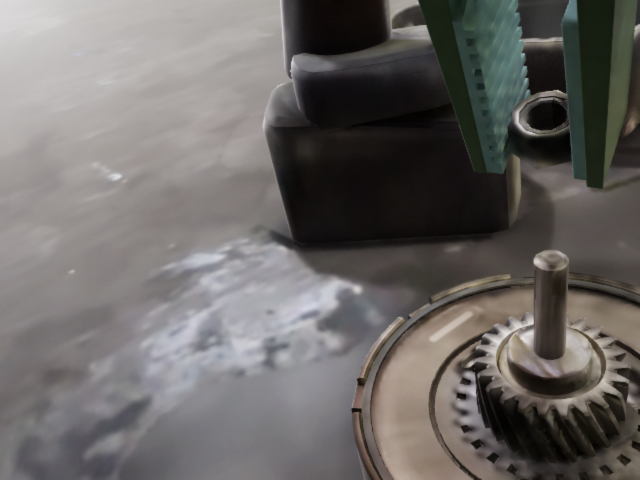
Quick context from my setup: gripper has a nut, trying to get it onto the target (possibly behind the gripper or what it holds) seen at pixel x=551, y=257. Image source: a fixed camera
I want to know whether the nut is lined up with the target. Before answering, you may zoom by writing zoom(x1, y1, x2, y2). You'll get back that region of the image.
zoom(410, 60, 640, 290)
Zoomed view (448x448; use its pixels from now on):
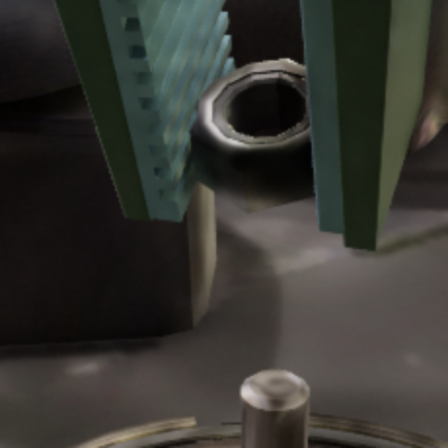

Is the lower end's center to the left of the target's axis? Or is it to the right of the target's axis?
Left

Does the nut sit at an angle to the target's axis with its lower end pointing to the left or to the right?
Right

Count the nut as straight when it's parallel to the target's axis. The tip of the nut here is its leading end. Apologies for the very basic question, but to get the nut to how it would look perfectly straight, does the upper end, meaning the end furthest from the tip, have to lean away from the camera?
Yes

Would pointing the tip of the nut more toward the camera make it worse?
No

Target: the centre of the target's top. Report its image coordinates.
(274, 384)

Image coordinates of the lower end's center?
(269, 155)

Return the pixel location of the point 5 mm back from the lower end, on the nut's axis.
(267, 126)

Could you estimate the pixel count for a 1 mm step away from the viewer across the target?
4.4

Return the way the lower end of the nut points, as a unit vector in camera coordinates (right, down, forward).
[0.31, 0.59, 0.74]

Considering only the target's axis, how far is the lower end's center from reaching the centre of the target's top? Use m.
0.0355 m

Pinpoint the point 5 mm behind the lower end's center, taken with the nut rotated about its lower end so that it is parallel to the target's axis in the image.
(270, 119)

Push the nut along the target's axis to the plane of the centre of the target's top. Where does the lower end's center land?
(266, 382)
